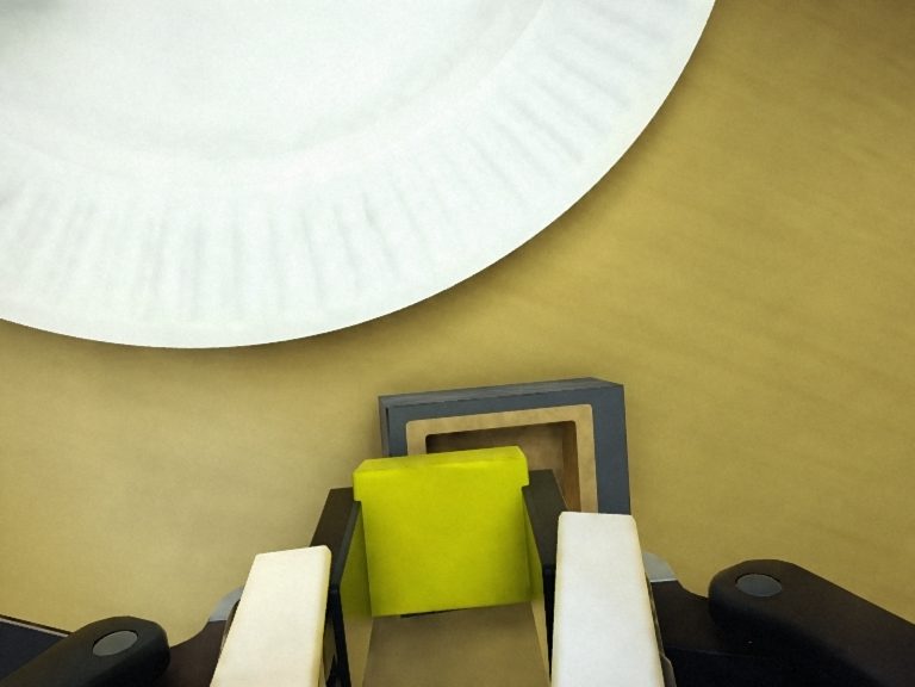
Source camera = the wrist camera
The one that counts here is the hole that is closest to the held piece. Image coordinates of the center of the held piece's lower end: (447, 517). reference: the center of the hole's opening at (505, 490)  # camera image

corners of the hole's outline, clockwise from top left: (424, 434), (575, 419), (583, 544), (434, 563)
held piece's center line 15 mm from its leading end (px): (445, 534)
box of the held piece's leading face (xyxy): [362, 445, 531, 590]
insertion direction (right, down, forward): [-0.18, -0.04, 0.98]
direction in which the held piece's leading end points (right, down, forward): [0.00, 0.02, 1.00]
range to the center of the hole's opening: 16.1 cm
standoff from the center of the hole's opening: 4.0 mm
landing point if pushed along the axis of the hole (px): (443, 512)
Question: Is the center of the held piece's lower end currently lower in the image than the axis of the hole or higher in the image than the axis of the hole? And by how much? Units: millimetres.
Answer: lower, 3.9 mm
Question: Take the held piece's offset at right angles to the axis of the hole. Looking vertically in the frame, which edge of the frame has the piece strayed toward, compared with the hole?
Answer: The bottom edge
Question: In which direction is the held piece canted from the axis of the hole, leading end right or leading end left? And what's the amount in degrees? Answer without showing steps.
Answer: right, 10°
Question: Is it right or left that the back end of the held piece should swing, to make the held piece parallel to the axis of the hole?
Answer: right
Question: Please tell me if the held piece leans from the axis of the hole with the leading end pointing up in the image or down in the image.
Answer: down
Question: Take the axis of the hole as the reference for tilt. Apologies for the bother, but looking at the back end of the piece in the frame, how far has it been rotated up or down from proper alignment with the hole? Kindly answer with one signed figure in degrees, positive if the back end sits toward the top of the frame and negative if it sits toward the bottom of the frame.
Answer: +4°
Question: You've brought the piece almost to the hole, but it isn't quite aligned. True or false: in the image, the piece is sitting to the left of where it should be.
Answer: True
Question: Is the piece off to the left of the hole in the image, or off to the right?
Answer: It's off to the left.
